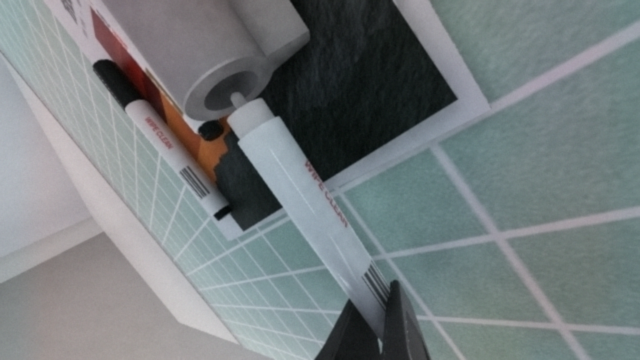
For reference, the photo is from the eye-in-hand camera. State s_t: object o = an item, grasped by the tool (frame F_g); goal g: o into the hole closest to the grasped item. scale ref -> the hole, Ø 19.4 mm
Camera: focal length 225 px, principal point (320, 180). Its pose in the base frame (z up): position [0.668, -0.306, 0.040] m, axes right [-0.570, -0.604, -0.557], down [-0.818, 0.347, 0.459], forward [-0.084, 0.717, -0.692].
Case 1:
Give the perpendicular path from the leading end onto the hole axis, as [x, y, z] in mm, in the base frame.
[0.0, 2.7, -2.1]
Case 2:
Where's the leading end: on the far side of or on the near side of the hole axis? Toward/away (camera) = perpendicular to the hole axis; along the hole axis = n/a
near side
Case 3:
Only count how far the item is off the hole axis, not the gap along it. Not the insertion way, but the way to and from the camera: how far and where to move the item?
3.4 mm farther from the camera
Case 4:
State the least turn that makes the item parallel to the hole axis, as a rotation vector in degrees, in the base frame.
[0, 4, 6]
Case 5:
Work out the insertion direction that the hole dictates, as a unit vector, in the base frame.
[1.00, 0.00, 0.00]
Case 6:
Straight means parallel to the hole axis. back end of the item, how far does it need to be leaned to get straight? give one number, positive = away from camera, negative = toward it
-7°
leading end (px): (233, 93)
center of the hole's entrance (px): (232, 92)
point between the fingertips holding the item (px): (383, 294)
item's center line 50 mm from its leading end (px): (320, 220)
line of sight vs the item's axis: 73°
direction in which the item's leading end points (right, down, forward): [-0.54, -0.82, -0.20]
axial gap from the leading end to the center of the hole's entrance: 1.9 mm
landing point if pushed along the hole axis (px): (229, 87)
